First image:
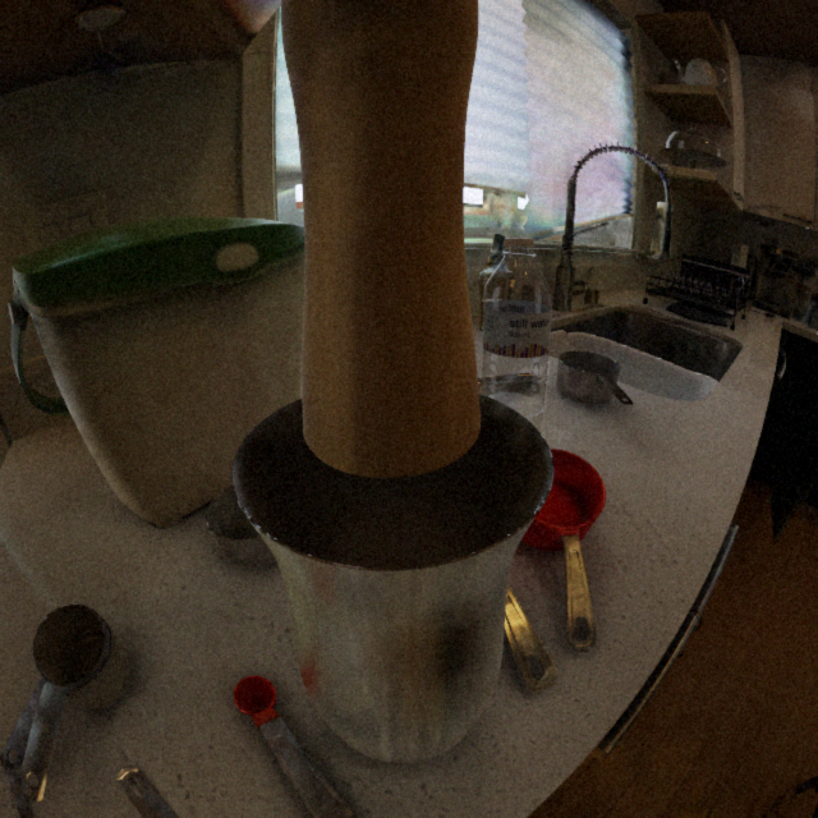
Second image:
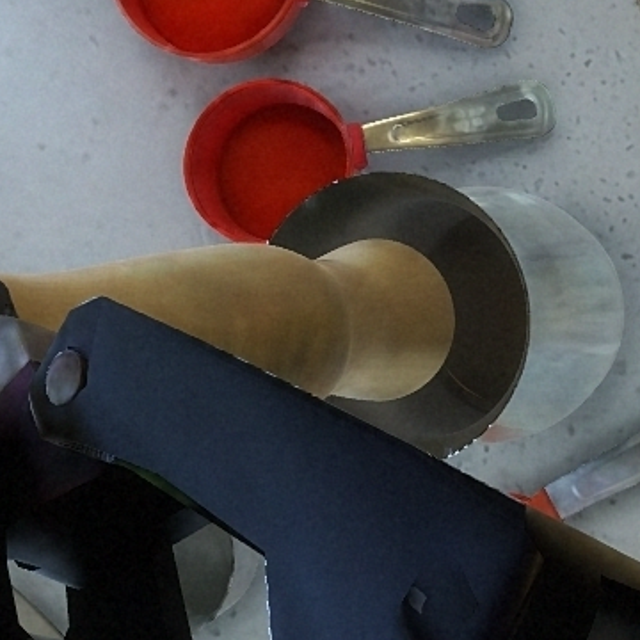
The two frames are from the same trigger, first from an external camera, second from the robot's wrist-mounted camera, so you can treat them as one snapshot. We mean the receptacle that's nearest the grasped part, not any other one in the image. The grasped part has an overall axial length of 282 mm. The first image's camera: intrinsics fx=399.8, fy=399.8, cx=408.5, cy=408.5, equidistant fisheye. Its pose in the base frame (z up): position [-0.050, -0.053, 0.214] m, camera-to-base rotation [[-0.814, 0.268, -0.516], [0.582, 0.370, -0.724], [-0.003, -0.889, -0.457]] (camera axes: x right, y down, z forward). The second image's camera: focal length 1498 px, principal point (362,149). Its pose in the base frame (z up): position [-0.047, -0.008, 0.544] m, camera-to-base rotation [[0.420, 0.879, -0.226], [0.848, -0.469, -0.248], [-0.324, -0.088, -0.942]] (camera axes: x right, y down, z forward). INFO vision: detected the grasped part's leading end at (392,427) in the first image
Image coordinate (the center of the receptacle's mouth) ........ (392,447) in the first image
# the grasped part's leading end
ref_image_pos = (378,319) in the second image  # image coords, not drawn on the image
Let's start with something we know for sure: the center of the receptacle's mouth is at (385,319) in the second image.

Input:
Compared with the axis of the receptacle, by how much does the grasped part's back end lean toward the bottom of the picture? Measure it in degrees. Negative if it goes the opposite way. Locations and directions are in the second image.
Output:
+1.6
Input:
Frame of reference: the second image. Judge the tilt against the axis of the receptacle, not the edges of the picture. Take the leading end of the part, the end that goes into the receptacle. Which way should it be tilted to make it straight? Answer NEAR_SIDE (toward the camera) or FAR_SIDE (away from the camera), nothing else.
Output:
NEAR_SIDE
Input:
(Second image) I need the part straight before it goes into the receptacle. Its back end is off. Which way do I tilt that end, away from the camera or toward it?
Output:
Away from the camera.
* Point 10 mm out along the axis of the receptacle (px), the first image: (391,411)
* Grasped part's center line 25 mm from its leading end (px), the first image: (387,327)
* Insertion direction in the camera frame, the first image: [0.00, 0.89, 0.46]
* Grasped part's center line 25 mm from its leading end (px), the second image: (349,323)
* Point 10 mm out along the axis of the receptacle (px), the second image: (373,319)
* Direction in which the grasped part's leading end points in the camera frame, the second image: [0.30, 0.06, 0.95]
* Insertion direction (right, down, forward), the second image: [0.32, 0.09, 0.94]
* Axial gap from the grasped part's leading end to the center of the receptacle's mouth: 6 mm
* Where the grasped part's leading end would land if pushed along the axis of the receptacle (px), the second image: (385,318)
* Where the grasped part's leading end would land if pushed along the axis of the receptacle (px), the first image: (392,447)
